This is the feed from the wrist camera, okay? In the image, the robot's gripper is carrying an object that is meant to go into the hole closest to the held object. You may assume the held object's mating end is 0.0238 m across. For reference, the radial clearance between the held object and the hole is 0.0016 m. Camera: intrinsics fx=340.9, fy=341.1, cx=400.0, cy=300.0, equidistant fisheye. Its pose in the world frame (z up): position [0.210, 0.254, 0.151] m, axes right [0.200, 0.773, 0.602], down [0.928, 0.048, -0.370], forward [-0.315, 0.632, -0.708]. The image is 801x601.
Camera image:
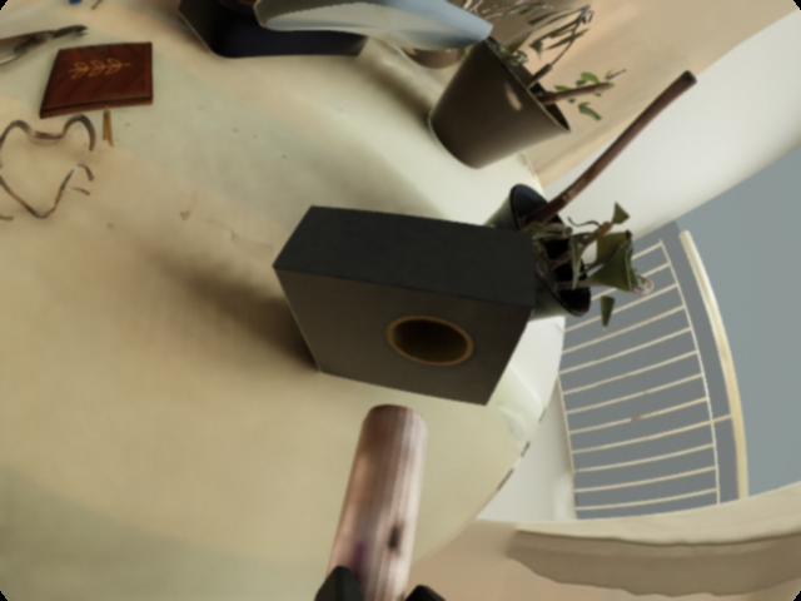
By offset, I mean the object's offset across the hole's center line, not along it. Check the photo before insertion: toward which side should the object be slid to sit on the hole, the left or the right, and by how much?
The right, 4.9 mm
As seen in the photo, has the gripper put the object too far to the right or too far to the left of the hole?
It has put it too far to the left.
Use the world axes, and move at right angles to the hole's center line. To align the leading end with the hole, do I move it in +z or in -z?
+z
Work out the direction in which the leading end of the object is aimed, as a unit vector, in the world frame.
[-0.83, 0.53, -0.16]
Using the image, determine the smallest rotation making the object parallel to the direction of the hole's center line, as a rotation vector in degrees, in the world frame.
[5, 8, 1]
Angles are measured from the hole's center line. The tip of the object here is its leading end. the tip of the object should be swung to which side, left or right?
right
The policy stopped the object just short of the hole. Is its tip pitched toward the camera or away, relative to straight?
Its tip is pitched away from the camera.
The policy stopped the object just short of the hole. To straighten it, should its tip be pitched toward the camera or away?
Its tip should be pitched toward the camera.
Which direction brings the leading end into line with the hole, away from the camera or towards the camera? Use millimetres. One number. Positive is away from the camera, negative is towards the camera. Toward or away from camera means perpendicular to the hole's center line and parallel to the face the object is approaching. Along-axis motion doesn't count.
-18.6
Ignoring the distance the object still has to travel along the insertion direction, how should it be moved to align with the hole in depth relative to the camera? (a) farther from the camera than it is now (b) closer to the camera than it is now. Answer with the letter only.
b
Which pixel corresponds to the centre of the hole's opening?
(429, 343)
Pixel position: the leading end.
(396, 417)
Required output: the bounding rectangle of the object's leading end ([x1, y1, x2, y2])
[367, 403, 426, 430]
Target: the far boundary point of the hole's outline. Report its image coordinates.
(424, 360)
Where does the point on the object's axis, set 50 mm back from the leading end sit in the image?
(371, 556)
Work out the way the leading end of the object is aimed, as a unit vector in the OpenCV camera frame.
[0.15, -0.69, 0.71]
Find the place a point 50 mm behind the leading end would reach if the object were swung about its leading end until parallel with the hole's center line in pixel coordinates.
(360, 553)
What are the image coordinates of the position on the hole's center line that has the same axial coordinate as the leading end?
(415, 403)
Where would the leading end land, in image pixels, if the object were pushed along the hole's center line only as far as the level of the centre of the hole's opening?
(410, 363)
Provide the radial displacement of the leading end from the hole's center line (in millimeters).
19.2 mm
